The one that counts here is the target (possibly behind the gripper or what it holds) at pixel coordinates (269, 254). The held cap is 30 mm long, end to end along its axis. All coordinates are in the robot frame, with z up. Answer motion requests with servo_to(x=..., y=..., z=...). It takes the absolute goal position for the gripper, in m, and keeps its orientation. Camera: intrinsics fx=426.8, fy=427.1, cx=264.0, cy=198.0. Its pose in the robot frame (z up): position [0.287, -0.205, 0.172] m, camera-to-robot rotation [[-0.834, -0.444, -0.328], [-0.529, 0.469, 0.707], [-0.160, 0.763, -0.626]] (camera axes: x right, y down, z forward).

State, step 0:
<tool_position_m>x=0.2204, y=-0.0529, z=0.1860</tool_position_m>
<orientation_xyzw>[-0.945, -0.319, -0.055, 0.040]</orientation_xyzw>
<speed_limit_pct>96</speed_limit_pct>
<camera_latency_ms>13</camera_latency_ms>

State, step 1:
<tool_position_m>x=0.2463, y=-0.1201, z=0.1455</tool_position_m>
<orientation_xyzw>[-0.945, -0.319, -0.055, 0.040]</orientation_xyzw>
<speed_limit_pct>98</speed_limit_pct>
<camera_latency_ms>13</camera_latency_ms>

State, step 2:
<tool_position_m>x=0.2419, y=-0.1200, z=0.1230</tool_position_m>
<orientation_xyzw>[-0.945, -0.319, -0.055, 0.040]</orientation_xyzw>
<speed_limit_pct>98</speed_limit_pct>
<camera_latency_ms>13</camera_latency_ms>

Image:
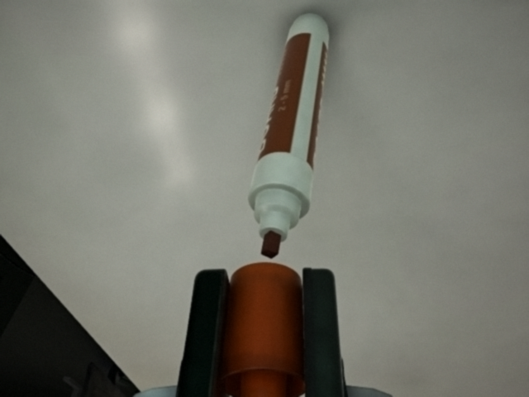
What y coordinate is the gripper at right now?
-0.1200
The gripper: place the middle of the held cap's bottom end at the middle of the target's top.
servo_to(x=0.2431, y=-0.1215, z=0.1160)
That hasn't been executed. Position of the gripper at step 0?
x=0.2204, y=-0.0529, z=0.1860
